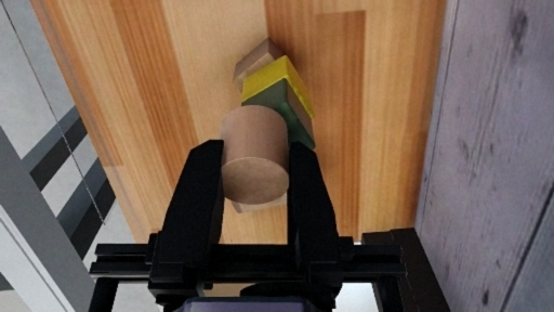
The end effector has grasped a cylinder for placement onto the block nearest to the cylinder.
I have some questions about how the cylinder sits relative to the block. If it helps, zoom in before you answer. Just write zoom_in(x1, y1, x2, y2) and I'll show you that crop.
zoom_in(110, 10, 370, 270)
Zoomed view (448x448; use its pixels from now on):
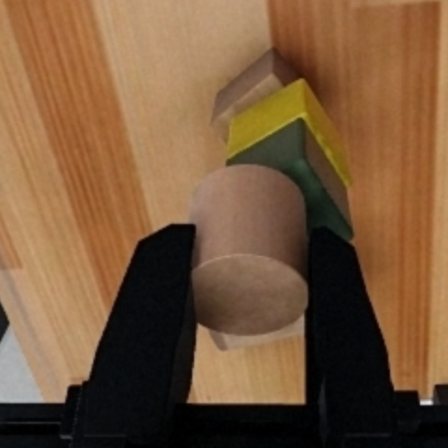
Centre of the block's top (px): (287, 224)
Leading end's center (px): (247, 208)
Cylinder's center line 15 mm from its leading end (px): (246, 252)
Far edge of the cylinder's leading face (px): (247, 247)
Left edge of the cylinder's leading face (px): (189, 207)
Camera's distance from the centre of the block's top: 16.7 cm
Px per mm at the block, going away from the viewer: 3.2
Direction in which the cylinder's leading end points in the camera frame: [-0.02, -0.74, 0.67]
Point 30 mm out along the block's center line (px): (289, 296)
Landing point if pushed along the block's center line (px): (248, 198)
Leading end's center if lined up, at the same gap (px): (287, 234)

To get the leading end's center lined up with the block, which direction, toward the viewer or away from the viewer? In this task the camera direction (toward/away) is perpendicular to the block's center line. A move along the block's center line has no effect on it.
Away

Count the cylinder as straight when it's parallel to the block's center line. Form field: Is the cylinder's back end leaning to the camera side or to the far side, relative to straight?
The back end leans 13° to the far side.

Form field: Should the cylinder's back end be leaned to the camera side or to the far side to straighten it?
The back end should be leaned 13° to the camera side.
